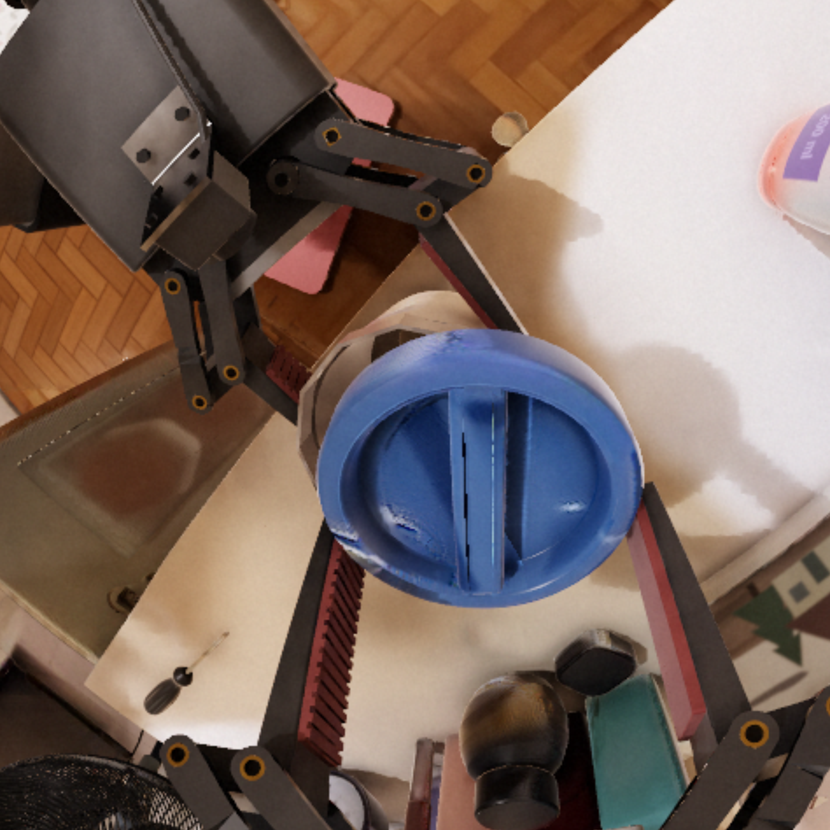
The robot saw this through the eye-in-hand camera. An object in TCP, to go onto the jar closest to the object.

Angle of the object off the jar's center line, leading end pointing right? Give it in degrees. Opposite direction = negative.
-3
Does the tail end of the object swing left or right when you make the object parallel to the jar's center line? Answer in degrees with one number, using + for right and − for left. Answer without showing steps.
-3
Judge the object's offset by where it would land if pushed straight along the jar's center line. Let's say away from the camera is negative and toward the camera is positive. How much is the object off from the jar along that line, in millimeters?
+5.1 mm
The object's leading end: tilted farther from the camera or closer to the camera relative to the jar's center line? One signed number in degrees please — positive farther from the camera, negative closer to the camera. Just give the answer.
-9
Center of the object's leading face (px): (478, 467)
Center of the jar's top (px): (411, 445)
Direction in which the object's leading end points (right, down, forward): [-0.04, -0.44, 0.90]
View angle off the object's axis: 37°
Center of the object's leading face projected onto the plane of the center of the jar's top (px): (480, 444)
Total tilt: 9°
